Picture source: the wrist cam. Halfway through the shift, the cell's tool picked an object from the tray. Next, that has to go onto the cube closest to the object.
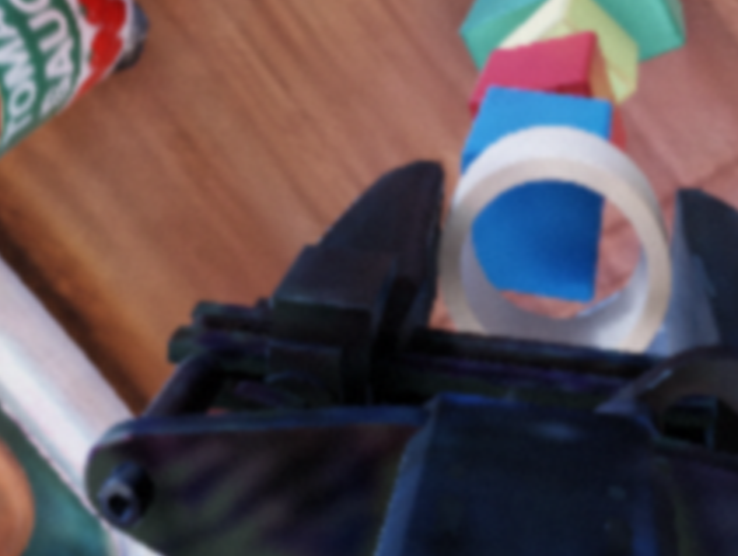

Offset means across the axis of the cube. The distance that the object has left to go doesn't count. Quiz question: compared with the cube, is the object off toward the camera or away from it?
Toward it
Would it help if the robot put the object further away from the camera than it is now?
Yes
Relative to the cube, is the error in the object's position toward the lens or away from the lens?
Toward the lens
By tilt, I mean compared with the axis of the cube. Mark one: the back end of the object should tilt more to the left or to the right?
left
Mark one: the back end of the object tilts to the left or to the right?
right
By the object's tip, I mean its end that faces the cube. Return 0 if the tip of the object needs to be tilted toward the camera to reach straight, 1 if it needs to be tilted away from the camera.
0
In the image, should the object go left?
Yes
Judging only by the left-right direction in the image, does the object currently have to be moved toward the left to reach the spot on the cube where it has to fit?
Yes
